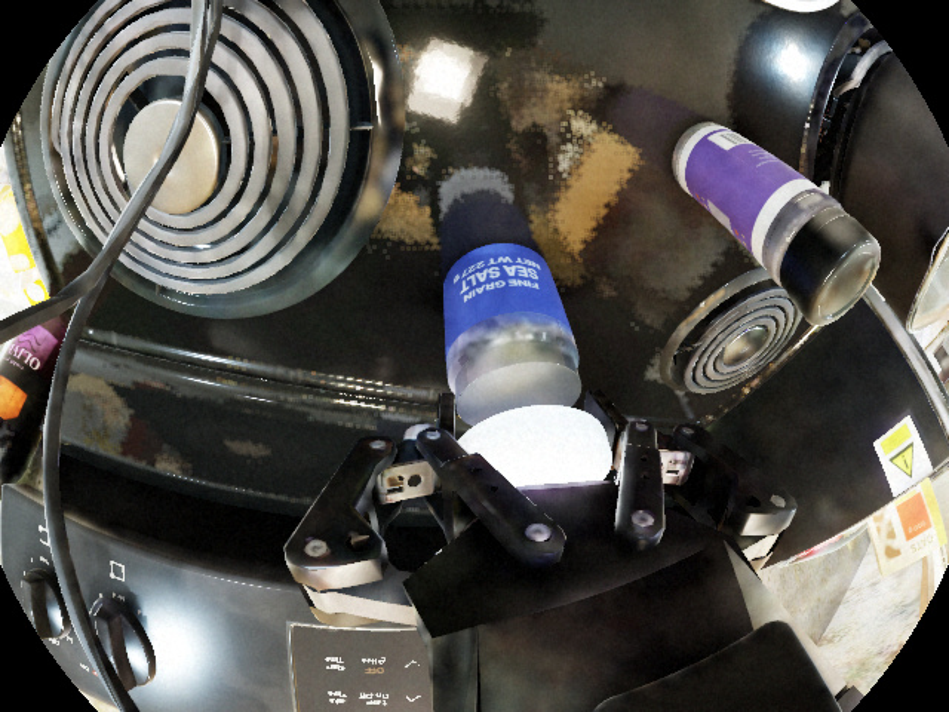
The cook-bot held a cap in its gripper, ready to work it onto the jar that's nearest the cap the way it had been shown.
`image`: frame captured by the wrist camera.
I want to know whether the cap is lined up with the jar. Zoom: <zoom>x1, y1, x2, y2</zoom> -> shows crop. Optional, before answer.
<zoom>420, 260, 700, 540</zoom>
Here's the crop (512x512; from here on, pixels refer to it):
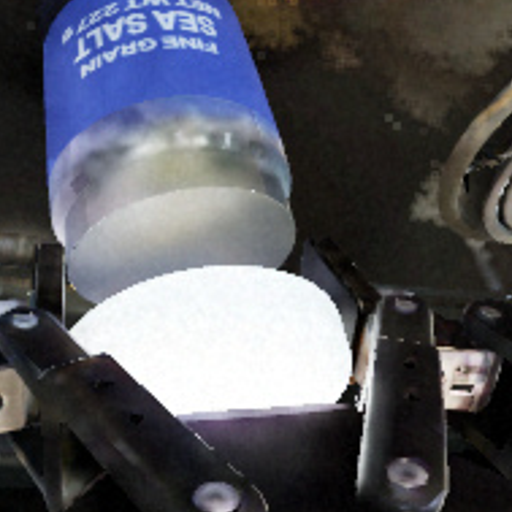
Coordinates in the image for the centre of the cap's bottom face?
[201, 361]
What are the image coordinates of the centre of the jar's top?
[184, 261]
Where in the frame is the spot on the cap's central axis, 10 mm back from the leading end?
[207, 398]
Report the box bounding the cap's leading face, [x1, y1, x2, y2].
[57, 265, 340, 429]
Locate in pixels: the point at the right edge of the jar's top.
[297, 236]
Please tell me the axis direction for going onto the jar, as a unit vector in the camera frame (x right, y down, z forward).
[-0.10, -0.77, 0.63]
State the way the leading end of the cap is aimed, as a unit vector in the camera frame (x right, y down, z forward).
[-0.05, -0.64, 0.77]
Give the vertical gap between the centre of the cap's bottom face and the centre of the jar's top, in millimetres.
27.0
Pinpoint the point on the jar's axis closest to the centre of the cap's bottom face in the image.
[203, 360]
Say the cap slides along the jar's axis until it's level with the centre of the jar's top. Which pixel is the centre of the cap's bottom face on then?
[181, 262]
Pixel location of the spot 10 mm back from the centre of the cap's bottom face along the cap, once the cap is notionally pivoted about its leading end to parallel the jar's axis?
[208, 401]
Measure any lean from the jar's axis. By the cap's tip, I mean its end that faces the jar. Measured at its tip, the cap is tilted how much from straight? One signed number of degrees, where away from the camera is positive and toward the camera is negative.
+11°
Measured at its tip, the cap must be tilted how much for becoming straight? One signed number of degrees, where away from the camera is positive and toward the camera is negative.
-11°
